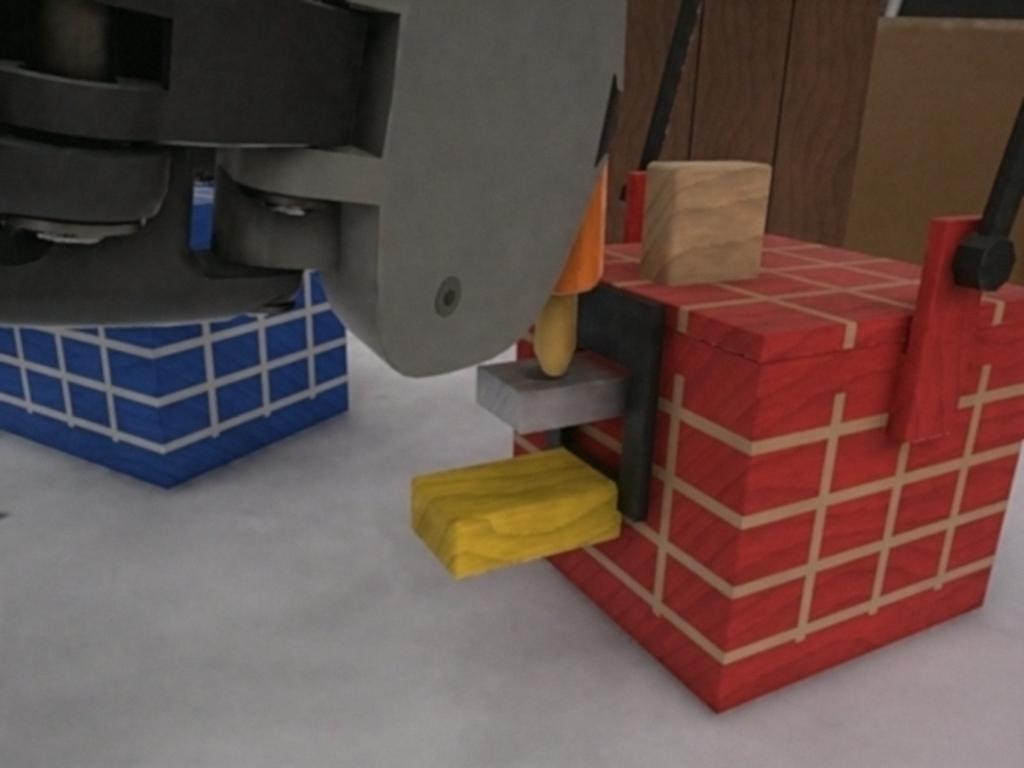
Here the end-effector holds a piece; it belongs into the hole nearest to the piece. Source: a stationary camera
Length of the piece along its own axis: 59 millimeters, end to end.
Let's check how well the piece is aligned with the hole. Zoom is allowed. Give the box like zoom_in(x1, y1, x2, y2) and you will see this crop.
zoom_in(420, 240, 660, 480)
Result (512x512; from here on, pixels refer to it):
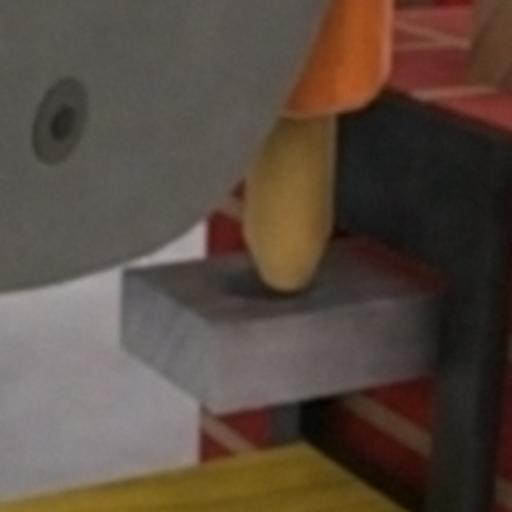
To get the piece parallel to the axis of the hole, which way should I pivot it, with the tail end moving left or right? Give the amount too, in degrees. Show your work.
Lower end at (286, 282)
10 mm back along its center line: (289, 155)
If it were straight, that would be at (293, 151)
The difference has a component of 3.2 px left
At about 13.83 px/mm, that's 3.2 / 13.83 = 0.2 mm
Its tail end leans asin(0.2 / 10) = 1° that way, so its lower end points right
=> Right, 1°
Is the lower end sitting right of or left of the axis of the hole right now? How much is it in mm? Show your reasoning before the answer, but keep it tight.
Lower end at (286, 282), hole at (266, 281)
Gap along the axis ≈ 2.7 mm
Pushed straight in, it lands at (285, 316)
Its miss has a component of 20.8 px right
Scale that way ≈ 12.97 px/mm
Offset = 20.8 / 12.97 = 1.6 mm
=> Right, 1.6 mm
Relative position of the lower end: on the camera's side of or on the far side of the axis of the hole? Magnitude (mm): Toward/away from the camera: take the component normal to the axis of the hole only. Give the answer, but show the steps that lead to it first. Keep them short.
Lower end at (286, 282), hole at (266, 281)
Gap along the axis ≈ 2.7 mm
Pushed straight in, it lands at (285, 316)
Its miss has a component of 33.8 px towards the camera
Scale that way ≈ 4.08 px/mm
Offset = 33.8 / 4.08 = 8.3 mm
=> Camera's side, 8.3 mm
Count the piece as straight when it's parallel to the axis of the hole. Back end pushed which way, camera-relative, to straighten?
Away from the camera.
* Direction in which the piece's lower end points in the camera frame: [0.00, 0.90, 0.43]
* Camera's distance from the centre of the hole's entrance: 14.3 cm
